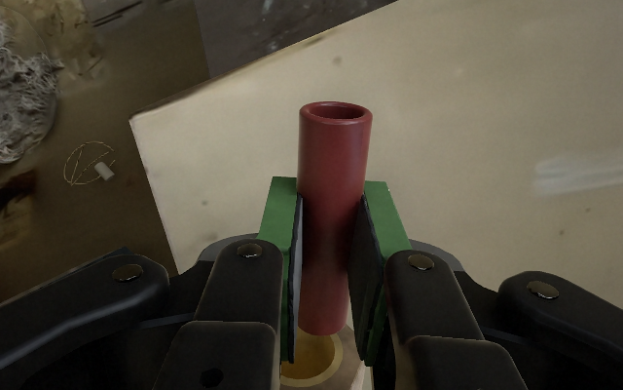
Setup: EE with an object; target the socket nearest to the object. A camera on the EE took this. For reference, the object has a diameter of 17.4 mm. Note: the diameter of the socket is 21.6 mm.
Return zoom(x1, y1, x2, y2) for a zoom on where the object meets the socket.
zoom(150, 80, 460, 390)
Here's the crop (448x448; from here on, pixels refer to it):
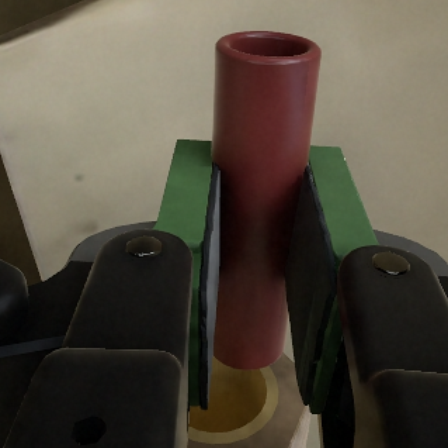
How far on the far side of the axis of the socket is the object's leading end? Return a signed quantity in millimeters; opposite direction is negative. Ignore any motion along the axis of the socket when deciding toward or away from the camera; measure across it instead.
8.2
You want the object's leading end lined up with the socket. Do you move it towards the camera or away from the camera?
Towards
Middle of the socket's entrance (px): [215, 387]
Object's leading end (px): [245, 340]
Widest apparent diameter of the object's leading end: 80 px
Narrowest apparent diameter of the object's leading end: 60 px
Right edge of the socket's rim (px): [267, 391]
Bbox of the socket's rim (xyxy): [164, 348, 267, 432]
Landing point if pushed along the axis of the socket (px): [243, 359]
